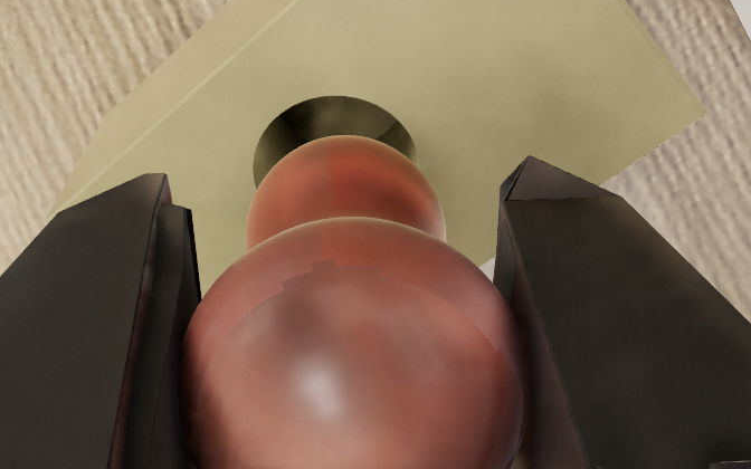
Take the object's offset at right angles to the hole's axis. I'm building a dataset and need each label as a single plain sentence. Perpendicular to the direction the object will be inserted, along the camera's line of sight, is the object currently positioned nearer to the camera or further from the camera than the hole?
It is positioned nearer to the camera.
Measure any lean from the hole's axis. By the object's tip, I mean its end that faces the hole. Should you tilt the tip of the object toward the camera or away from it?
toward
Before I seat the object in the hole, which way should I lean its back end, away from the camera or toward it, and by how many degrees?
Away from the camera, by 16 degrees.
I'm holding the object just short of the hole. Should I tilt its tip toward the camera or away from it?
Toward the camera.
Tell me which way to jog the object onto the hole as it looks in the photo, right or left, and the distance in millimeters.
Left, 1 millimeter
